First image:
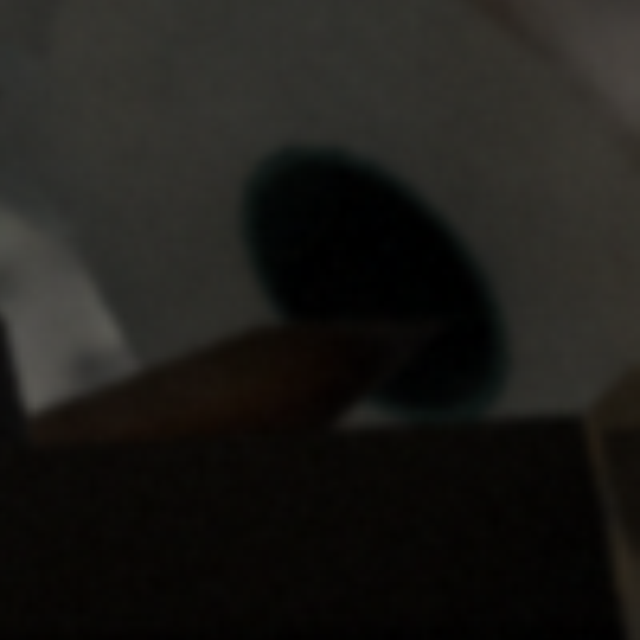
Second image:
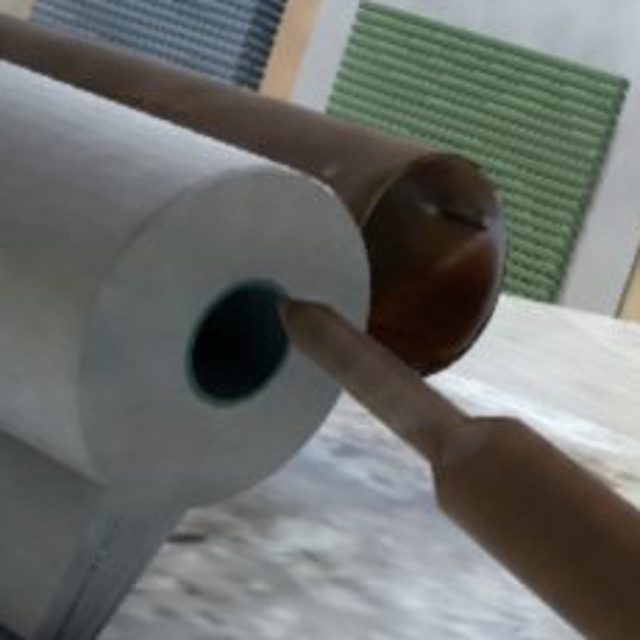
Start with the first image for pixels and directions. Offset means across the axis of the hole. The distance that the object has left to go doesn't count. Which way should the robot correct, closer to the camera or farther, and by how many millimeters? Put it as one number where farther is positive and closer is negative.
+4.6 mm

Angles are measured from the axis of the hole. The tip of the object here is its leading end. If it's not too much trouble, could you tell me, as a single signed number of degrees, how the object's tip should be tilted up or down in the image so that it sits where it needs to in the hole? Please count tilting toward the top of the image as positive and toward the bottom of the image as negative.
+14°

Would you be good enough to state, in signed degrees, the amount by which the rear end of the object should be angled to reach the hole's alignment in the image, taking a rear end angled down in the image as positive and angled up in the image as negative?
+14°

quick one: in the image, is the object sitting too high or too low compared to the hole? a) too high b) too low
b

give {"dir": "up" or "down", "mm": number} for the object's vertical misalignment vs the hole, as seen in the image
{"dir": "down", "mm": 2.8}

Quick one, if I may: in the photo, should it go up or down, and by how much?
Up, 2.8 mm

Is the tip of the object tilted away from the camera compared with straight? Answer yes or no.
no

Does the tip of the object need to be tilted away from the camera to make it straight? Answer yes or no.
yes

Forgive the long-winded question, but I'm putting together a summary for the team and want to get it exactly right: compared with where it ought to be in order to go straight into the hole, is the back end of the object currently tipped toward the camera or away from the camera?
Away
